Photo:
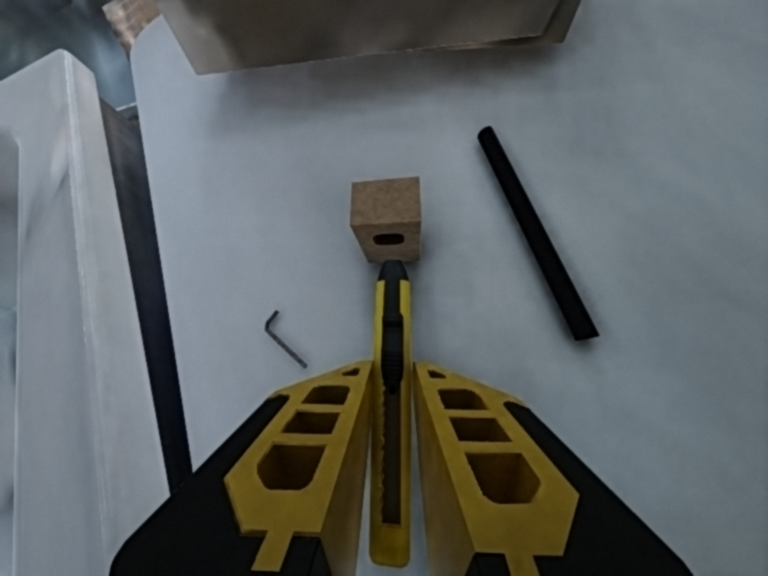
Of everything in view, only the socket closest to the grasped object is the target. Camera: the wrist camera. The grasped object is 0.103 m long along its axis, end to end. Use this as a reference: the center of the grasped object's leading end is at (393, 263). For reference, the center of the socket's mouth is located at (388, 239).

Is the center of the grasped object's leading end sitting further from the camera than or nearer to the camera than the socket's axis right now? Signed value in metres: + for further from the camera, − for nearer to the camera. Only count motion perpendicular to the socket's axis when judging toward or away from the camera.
-0.0058

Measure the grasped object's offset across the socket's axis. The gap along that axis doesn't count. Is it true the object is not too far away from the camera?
Yes

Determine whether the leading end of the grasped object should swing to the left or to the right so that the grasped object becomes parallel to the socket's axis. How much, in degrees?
1 deg left

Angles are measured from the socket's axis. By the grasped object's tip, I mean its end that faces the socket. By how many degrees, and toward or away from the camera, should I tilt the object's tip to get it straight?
3 degrees, toward the camera.

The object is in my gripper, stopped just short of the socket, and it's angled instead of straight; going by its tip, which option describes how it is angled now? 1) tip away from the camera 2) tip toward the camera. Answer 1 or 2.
1

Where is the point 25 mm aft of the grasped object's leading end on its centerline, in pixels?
(392, 316)

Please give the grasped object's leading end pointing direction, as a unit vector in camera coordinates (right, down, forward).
[0.02, -0.94, 0.34]

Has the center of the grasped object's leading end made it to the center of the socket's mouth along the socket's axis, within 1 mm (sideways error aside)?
no

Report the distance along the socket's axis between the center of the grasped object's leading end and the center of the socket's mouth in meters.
0.0150 m

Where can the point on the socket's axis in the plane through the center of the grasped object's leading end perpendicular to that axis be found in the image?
(388, 267)

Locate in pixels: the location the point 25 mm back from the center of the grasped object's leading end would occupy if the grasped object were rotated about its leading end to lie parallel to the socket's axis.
(394, 317)

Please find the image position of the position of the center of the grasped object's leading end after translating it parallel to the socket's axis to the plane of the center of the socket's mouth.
(393, 233)
